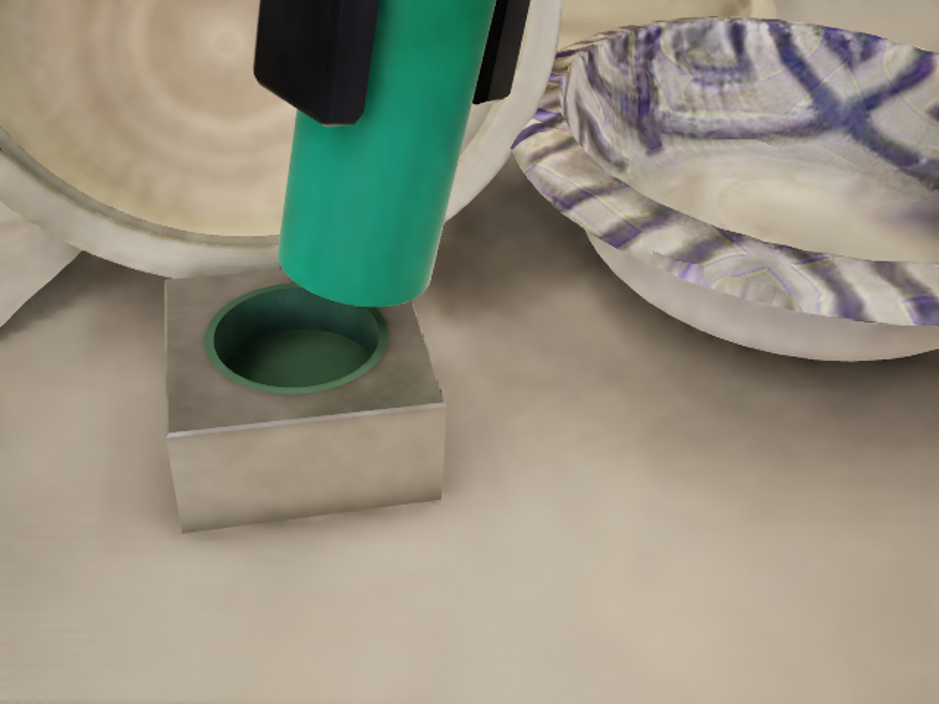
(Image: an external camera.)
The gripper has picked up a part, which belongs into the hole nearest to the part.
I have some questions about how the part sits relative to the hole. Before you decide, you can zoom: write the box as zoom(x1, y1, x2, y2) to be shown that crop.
zoom(0, 0, 530, 530)
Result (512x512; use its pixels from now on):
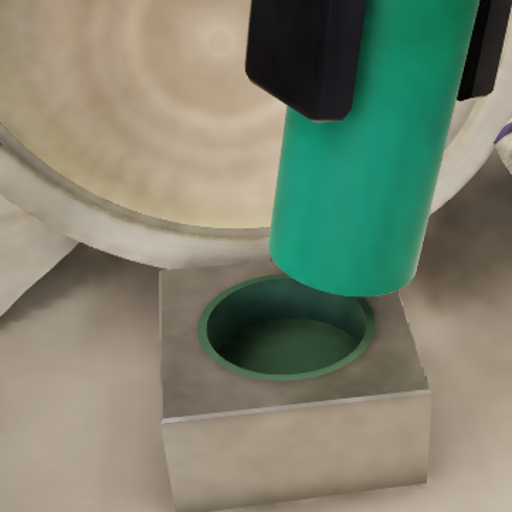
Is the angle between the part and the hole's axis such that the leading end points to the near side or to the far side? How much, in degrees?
2° to the near side
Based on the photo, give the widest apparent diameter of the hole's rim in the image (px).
160
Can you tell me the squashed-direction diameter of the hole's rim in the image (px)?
96
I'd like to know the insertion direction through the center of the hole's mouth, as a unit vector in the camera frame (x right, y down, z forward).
[-0.06, 0.78, 0.62]
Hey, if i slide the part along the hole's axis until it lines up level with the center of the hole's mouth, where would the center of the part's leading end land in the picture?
(343, 304)
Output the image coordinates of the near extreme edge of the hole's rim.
(287, 374)
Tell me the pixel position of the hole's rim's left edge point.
(206, 326)
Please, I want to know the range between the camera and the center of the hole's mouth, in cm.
20.2 cm
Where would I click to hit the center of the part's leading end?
(343, 256)
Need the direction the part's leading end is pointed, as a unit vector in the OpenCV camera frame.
[-0.22, 0.80, 0.55]
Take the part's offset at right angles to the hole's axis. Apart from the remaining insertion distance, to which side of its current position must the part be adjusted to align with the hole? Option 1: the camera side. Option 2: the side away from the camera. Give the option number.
1
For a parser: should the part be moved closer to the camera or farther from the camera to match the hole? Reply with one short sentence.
It should be moved closer to the camera.
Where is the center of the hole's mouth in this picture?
(287, 323)
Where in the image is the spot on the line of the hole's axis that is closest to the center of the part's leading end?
(284, 274)
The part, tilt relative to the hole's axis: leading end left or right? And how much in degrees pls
10° left
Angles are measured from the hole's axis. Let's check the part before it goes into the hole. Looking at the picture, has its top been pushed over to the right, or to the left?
Right
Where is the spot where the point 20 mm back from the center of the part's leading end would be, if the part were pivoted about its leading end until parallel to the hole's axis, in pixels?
(341, 165)
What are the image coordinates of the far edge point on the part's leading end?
(339, 219)
